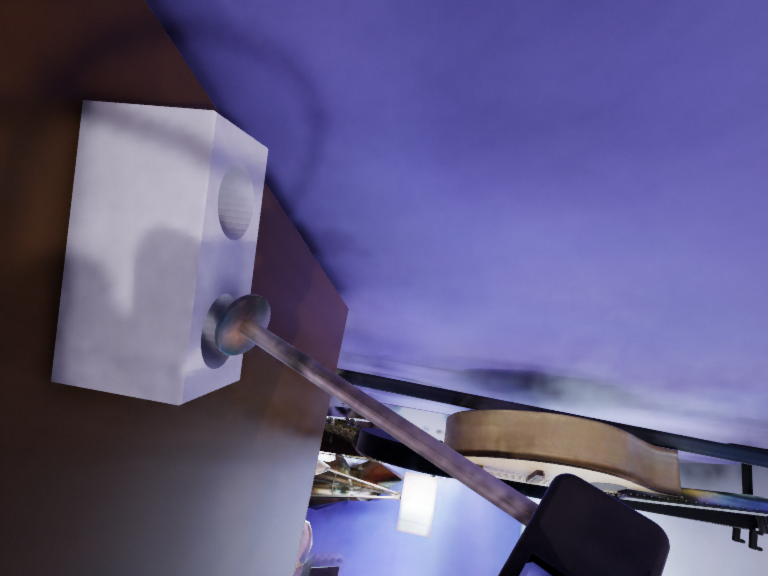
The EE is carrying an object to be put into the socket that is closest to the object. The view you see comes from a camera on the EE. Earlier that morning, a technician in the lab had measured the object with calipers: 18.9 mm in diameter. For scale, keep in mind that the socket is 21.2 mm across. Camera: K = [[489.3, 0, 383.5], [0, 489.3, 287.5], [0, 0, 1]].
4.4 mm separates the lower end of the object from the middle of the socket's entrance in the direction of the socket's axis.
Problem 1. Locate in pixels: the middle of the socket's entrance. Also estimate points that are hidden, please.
[221, 331]
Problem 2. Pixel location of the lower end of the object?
[241, 323]
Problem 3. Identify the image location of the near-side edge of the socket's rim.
[202, 328]
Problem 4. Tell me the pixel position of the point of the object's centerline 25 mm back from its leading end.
[304, 365]
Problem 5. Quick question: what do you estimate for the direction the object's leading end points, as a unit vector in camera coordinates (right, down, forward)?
[-0.80, -0.41, 0.45]
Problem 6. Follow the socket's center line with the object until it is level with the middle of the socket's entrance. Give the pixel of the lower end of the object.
[227, 321]
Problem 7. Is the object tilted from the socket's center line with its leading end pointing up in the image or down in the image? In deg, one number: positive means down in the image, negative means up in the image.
-19
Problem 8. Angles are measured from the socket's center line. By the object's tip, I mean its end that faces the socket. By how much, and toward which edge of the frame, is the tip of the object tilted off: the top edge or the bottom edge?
19° toward the top edge
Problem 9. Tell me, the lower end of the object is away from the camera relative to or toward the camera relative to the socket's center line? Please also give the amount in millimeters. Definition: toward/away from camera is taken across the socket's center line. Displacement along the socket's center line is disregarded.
2.4 mm away
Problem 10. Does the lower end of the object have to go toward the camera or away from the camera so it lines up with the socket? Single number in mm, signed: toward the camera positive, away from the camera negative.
2.4
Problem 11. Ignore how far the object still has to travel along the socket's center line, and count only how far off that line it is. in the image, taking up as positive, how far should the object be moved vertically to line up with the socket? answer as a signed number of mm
-3.1 mm
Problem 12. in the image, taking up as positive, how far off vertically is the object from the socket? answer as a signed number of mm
+3.1 mm
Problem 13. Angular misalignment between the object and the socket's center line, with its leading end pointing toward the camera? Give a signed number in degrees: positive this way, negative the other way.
-16
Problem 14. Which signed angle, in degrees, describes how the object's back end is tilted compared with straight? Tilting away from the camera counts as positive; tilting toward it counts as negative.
-16°
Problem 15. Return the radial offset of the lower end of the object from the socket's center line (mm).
3.9
